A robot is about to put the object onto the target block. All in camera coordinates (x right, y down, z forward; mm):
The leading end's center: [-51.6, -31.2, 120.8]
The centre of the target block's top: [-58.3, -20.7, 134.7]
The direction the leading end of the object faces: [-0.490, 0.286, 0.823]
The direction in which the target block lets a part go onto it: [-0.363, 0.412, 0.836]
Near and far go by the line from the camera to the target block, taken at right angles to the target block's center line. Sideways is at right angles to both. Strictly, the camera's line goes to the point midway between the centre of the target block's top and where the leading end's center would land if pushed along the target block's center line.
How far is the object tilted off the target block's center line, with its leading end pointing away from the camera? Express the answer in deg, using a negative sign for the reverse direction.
7

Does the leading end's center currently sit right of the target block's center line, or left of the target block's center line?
Right

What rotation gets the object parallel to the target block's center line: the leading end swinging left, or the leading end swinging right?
Right

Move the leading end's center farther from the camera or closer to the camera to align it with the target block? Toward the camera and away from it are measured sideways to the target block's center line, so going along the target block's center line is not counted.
Closer
